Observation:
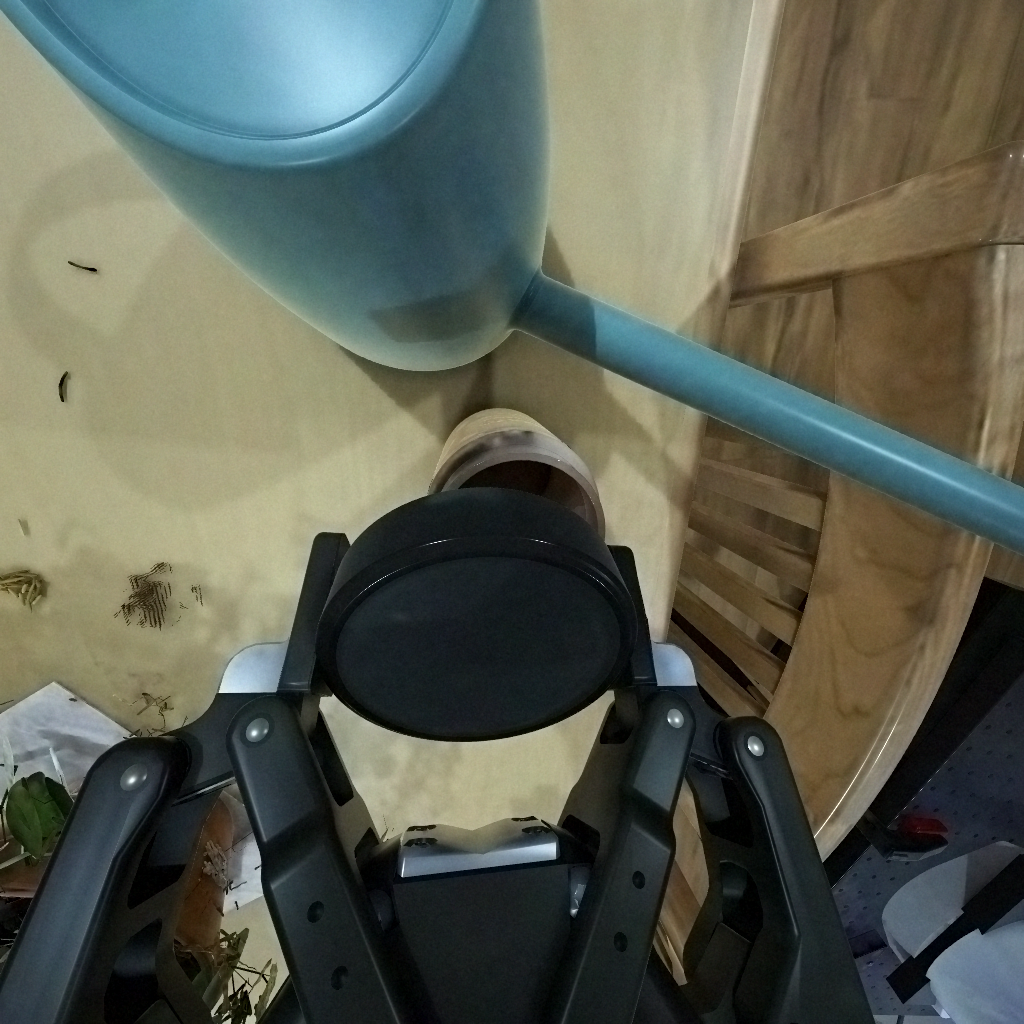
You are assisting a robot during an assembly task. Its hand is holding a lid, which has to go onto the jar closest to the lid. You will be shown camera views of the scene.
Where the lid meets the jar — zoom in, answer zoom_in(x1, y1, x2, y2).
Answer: zoom_in(200, 300, 710, 810)
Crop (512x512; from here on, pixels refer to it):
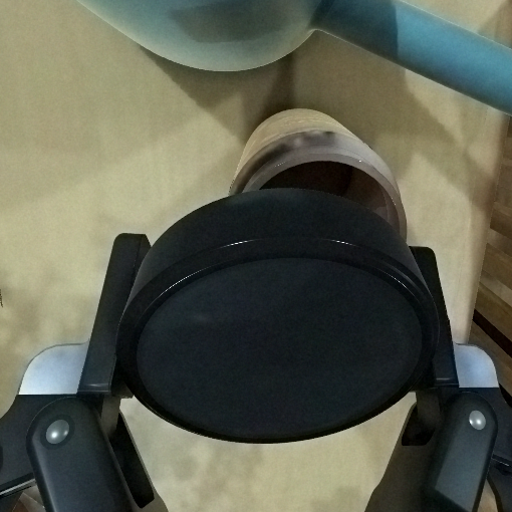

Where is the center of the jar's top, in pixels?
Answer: (321, 240)

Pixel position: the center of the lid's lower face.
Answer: (282, 307)

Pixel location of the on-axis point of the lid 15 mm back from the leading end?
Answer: (284, 355)

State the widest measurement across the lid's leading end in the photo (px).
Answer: 283 px

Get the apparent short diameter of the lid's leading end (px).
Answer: 200 px

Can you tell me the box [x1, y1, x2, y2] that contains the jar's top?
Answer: [231, 152, 407, 315]

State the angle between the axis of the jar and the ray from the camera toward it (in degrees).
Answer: 25°

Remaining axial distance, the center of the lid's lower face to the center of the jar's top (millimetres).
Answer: 42.8 mm

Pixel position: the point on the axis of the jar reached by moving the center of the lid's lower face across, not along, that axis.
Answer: (339, 304)

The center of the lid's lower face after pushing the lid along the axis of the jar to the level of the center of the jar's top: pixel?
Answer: (279, 242)

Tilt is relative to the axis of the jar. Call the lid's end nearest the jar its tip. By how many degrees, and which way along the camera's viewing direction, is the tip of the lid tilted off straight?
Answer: 14° toward the camera

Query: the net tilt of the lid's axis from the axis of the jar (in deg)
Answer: 14°
